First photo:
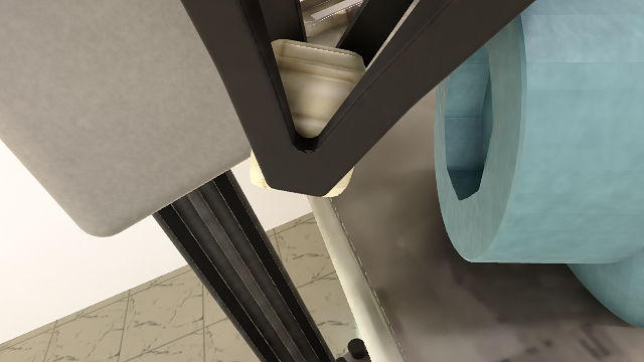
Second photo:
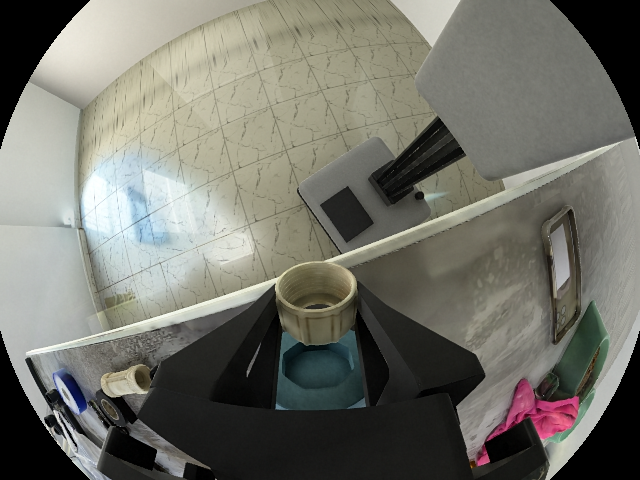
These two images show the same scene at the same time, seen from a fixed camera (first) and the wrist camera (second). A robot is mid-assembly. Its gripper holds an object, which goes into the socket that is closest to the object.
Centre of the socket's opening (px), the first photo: (464, 119)
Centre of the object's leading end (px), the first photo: (353, 128)
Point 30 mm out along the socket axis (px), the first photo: (347, 119)
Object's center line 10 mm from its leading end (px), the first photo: (317, 123)
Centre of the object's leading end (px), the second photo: (318, 319)
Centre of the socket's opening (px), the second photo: (317, 361)
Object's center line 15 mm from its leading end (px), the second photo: (316, 298)
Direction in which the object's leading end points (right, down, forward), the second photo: [0.05, 0.88, 0.47]
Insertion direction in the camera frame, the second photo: [0.05, 0.95, 0.29]
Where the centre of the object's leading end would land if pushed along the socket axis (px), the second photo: (320, 356)
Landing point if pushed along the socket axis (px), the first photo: (459, 128)

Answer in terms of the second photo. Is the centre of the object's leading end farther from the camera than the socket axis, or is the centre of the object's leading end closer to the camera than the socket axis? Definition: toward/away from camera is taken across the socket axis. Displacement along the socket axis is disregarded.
Farther

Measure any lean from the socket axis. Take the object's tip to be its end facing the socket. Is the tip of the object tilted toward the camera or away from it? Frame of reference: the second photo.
away

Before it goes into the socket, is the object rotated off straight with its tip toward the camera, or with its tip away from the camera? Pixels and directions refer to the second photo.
It's rotated with its tip away from the camera.

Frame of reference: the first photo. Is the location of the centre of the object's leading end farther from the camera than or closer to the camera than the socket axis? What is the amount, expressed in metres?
0.004 m farther

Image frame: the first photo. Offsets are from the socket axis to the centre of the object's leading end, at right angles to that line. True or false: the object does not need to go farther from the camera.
True
